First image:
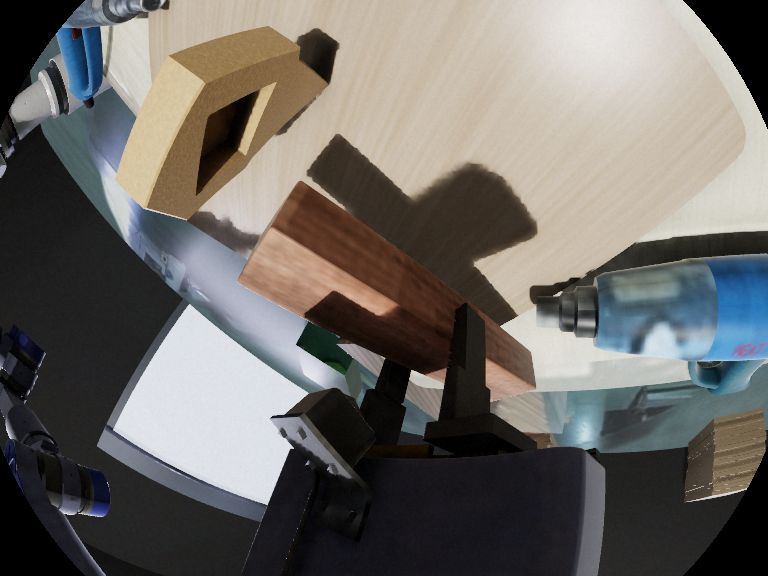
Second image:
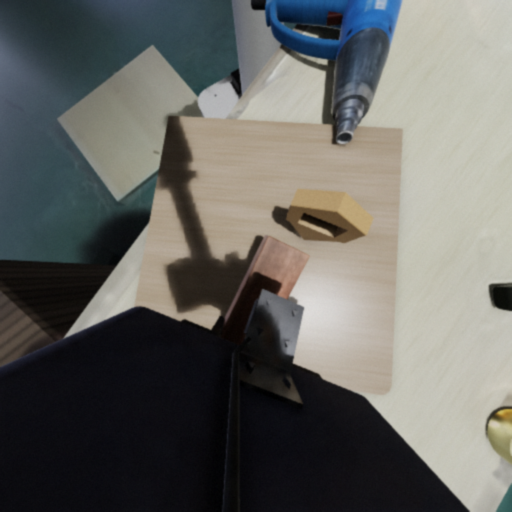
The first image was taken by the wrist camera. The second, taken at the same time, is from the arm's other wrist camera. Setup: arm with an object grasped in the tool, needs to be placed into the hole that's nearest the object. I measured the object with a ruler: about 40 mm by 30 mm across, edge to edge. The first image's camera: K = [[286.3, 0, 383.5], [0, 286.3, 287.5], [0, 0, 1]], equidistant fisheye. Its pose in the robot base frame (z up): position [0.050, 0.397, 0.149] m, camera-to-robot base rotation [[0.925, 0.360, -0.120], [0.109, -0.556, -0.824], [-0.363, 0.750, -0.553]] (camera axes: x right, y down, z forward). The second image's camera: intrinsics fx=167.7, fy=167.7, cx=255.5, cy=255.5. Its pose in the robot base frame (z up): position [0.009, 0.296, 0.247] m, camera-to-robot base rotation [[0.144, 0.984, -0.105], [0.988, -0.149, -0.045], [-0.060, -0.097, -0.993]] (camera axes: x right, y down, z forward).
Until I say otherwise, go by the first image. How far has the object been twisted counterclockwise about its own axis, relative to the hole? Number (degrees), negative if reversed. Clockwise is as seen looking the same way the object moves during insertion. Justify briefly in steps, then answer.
Across its leading end, its midline runs from (249, 259) to (278, 209)
Matched to the hole, that would run from (247, 262) to (280, 205)
So it's rolled about 12° clockwise
Answer: -12
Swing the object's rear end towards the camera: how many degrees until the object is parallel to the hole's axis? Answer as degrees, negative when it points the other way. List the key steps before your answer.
If it were straight, the object would be seen about 84° from end-on
It's seen about 92° from end-on
Its rear end leans 92 - 84 = 8° away from the camera, so its leading end points towards the camera
Answer: 8
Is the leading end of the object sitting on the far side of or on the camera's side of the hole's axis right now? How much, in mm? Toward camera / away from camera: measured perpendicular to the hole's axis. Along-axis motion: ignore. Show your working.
The first image: leading end at (264, 231), hole at (231, 139)
The second image: leading end at (285, 244), hole at (320, 226)
Let g be the gap along the axis, d the offset away from the first image's camera, and s the offset downward in the first image
s ≈ 18.1 mm
In the first image it looks 33.3 mm out along the axis: 0.92 g + 0.38 d - 0.03 s = 33.3
In the second image it looks -21.9 mm across the axis (right is positive): -0.92 d - 0.4 s = -21.9
Solving: g = 30.2 mm, d = 15.9 mm
Answer: 15.9 mm to the far side
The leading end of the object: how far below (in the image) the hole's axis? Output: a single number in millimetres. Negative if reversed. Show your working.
Leading end at (264, 231), hole at (231, 139)
Gap along the axis ≈ 30.1 mm
Pushed straight in, it lands at (210, 186)
Its miss has a component of 48.9 px down in the image
Scale that way ≈ 2.7 px/mm
Offset = 48.9 / 2.7 = 18.1 mm
Answer: 18.1
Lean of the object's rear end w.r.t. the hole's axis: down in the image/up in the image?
Up
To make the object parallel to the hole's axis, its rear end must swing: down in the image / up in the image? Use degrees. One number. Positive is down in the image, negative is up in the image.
7
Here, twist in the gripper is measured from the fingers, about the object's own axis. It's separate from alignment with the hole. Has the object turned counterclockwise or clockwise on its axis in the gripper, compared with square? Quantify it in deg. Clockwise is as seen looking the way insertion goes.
2 degrees clockwise
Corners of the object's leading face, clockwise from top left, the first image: (300, 178), (270, 227), (235, 283), (261, 234)
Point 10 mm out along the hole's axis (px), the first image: (250, 155)
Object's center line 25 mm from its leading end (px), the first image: (316, 263)
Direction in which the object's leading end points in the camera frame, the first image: [-0.75, -0.47, -0.47]
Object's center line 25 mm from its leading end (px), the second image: (273, 268)
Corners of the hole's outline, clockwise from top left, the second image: (303, 212), (348, 230), (334, 237), (297, 222)
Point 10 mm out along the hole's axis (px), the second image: (316, 235)
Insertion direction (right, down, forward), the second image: [0.41, -0.91, 0.06]
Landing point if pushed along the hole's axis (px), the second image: (298, 215)
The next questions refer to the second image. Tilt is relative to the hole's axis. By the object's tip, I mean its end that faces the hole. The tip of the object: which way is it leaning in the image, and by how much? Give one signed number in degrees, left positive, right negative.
-4°
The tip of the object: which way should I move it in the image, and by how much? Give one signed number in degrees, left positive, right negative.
4°
